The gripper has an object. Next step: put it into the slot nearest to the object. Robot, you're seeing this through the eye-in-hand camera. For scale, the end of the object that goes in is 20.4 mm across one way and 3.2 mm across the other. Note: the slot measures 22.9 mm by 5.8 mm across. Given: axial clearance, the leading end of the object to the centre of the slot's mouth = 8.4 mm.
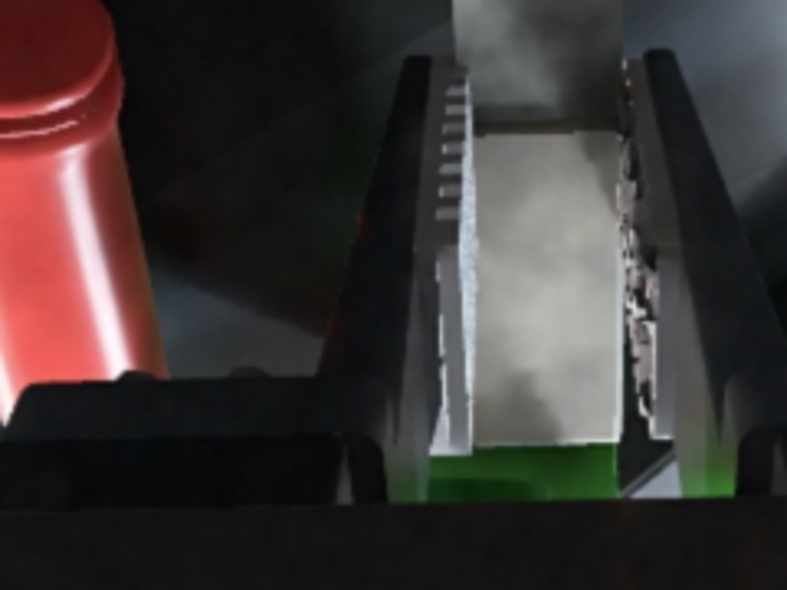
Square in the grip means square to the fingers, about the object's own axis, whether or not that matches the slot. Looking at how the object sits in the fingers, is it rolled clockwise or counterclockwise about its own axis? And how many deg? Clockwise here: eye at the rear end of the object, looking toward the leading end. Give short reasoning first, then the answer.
Across its leading end, its midline runs from (473, 446) to (613, 444)
Square in the fingers, that would run from (473, 445) to (613, 445)
So it's rolled about 1° counterclockwise
Answer: Counterclockwise, 1°

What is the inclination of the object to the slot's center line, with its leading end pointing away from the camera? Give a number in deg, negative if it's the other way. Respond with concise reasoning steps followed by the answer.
Leading end at (543, 445)
50 mm back along its center line: (548, 127)
If it were straight, that would be at (604, 240)
The difference has a component of 113.0 px away from the camera
At about 7.48 px/mm, that's 113.0 / 7.48 = 15.1 mm
Its rear end leans asin(15.1 / 50) = 18° that way, so its leading end points toward the camera
Answer: -18

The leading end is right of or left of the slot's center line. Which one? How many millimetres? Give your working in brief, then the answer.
Leading end at (543, 445), slot at (468, 498)
Gap along the axis ≈ 8.4 mm
Pushed straight in, it lands at (535, 471)
Its miss has a component of 58.9 px right
Scale that way ≈ 7.4 px/mm
Offset = 58.9 / 7.4 = 8.0 mm
Answer: Right, 8.0 mm

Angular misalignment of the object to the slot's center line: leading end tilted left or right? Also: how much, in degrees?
Right, 10°

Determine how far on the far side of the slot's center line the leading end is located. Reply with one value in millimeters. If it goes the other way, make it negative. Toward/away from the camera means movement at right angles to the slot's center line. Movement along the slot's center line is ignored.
6.4

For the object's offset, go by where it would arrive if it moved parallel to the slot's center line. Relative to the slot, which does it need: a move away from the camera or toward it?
toward
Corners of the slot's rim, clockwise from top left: (383, 475), (552, 481), (553, 522), (381, 516)
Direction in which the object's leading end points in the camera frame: [0.01, 0.83, 0.55]
